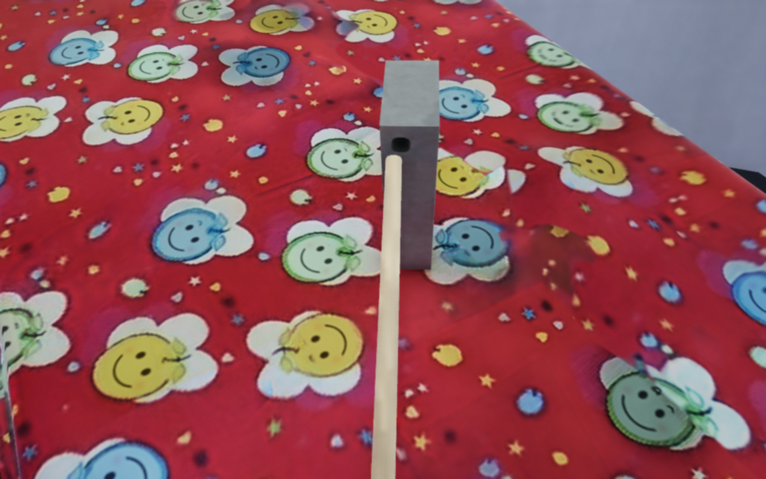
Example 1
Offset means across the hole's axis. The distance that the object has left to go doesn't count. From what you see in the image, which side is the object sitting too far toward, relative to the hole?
The left
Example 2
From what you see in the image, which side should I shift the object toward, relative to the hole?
The right
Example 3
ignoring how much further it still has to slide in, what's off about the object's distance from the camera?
it's too close
